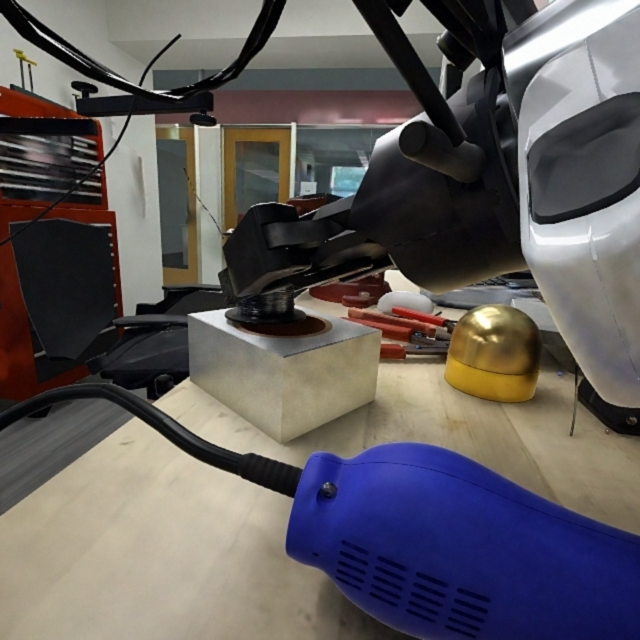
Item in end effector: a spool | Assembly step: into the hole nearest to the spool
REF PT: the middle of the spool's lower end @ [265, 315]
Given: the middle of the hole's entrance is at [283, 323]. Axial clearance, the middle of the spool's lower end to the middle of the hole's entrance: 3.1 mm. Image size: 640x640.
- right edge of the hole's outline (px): [325, 324]
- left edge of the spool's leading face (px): [224, 315]
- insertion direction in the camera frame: [-0.06, 0.96, 0.26]
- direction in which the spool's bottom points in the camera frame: [-0.04, 0.97, 0.23]
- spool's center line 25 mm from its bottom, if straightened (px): [266, 279]
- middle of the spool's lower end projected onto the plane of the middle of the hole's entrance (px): [265, 320]
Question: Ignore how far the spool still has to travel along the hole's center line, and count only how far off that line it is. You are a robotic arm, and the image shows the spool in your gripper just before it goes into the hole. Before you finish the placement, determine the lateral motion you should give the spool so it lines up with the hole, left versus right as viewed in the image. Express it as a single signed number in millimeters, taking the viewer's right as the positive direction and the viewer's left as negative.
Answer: +11.8 mm
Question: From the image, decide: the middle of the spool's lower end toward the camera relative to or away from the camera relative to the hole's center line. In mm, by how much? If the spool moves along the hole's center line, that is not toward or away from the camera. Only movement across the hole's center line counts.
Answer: Can't tell exactly from this view: probably between 4.0 mm away and 15.0 mm away. A closer look or another angle would help.
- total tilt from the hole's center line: 2°
